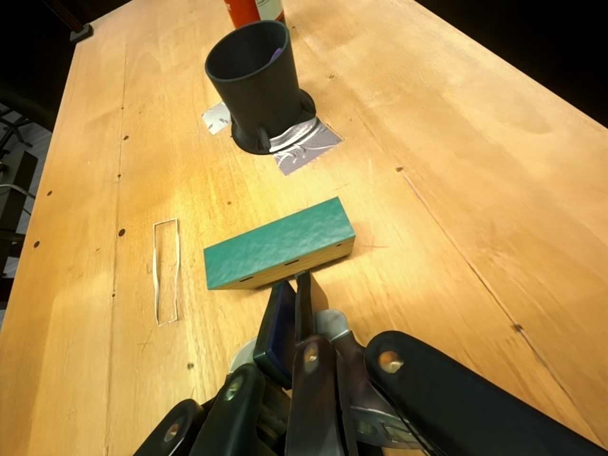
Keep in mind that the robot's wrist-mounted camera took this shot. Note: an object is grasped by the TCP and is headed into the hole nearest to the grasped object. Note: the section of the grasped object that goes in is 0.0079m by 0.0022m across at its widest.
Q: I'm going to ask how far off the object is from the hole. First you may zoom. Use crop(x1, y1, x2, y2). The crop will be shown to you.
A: crop(230, 220, 330, 320)
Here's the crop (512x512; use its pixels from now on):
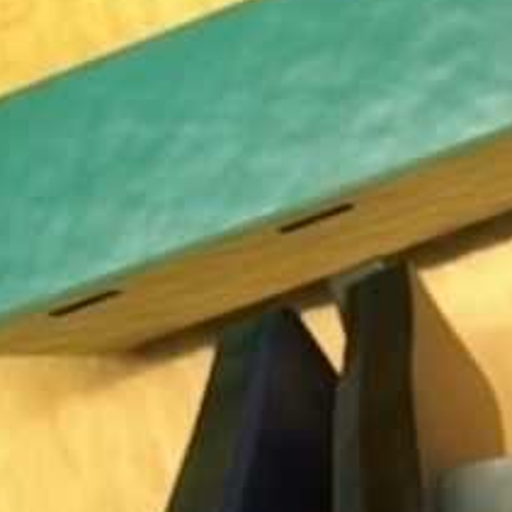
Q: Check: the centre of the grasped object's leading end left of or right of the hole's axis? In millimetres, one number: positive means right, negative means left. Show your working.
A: Leading end at [356, 264], hole at [315, 218]
Gap along the axis ≈ 7.1 mm
Pushed straight in, it lands at [338, 204]
Its miss has a component of 25.9 px right
Scale that way ≈ 8.64 px/mm
Offset = 25.9 / 8.64 = 3.0 mm
Answer: 3.0
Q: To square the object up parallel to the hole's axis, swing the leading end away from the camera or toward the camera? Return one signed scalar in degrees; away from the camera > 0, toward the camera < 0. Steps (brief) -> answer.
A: If it were straight, the object would be seen about 81° from end-on
It's seen about 80° from end-on
Its tail end leans 81 - 80 = 1° toward the camera, so its leading end points away from the camera
Answer: -1
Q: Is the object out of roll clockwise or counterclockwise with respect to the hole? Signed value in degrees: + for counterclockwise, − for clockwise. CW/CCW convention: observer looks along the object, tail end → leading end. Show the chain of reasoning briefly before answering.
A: Across its leading end, its midline runs from [329, 276] to [384, 251]
Matched to the hole, that would run from [323, 275] to [389, 252]
So it's rolled about 22° counterclockwise
Answer: 22
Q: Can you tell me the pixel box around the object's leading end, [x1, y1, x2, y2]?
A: [326, 251, 386, 276]
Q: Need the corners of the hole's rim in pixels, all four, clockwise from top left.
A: [274, 230], [348, 202], [356, 207], [283, 233]
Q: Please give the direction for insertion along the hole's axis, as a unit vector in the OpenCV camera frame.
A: [-0.30, -0.88, 0.37]
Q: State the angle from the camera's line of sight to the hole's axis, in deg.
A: 78
